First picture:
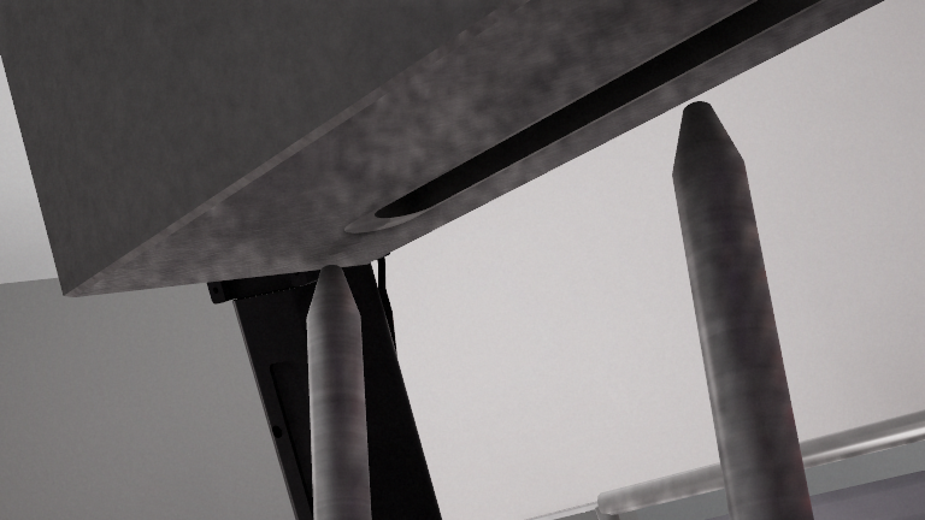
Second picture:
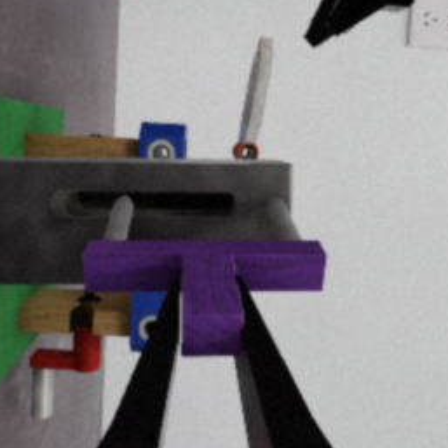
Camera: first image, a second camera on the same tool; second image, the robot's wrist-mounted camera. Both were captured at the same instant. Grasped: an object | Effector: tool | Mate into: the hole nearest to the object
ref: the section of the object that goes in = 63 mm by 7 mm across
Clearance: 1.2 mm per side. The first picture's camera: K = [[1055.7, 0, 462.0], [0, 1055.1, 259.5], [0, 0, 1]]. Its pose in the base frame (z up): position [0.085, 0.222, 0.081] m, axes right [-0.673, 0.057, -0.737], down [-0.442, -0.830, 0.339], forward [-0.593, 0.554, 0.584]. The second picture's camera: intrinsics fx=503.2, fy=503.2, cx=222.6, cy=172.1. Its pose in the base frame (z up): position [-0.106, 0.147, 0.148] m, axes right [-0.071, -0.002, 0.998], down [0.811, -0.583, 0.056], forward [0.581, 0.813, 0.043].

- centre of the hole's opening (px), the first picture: (598, 104)
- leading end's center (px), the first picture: (488, 198)
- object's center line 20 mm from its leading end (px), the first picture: (505, 364)
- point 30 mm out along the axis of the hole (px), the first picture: (696, 380)
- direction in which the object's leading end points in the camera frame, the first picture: [-0.08, -0.94, 0.34]
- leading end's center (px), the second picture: (200, 199)
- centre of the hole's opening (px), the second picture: (150, 204)
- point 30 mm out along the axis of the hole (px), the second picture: (141, 216)
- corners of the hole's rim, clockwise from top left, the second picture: (64, 191), (235, 192), (235, 217), (64, 215)
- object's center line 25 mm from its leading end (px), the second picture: (202, 229)
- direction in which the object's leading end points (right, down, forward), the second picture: [-0.08, -0.35, 0.94]
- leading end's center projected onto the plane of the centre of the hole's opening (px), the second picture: (200, 198)
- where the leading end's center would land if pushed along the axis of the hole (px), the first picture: (480, 174)

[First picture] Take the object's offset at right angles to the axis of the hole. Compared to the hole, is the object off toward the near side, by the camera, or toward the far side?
Toward the far side, 12.4 mm.

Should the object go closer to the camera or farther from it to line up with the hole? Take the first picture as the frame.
Closer

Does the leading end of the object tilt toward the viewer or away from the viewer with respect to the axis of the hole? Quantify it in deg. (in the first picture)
12 degrees away

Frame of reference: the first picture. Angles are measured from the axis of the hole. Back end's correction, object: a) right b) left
a

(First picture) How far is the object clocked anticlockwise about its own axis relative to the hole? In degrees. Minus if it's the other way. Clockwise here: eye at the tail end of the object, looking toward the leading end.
-1

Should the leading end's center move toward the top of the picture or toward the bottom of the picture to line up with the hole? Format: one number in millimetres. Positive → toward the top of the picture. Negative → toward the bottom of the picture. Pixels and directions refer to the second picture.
-2.1

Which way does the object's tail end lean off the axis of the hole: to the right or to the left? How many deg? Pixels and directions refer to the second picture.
2 degrees right

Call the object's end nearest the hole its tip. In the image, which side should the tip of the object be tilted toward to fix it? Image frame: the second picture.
Right
